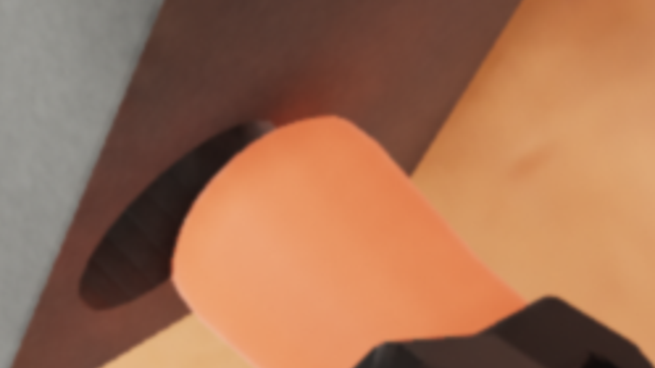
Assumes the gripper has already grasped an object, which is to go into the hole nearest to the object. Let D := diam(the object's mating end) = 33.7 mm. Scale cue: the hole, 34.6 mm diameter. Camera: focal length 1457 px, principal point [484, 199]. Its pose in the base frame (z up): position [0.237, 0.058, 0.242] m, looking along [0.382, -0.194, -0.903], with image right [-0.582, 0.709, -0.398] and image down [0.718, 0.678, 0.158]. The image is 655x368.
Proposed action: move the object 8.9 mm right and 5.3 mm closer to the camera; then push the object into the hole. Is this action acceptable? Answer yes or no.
No. That move goes the wrong way. Tilt the object's tail end 9° farther from the camera, pivoting on its leading end. Shift the object 8.9 mm left and 5.3 mm closer to the camera. Then guide it straight in.

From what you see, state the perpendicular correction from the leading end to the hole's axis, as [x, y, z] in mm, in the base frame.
[5.0, 0.0, 9.1]

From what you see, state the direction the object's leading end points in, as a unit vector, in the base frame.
[0.08, -0.99, -0.13]

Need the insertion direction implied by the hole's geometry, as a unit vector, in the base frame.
[0.00, -1.00, 0.00]
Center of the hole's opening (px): [182, 217]
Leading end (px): [258, 200]
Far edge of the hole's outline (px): [212, 243]
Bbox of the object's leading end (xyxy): [166, 110, 344, 285]
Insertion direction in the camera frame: [-0.71, -0.68, 0.19]
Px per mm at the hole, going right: 7.5
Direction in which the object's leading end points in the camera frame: [-0.69, -0.63, 0.34]
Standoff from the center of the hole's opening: 4.1 mm
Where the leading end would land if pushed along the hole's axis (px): [238, 180]
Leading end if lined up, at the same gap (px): [202, 237]
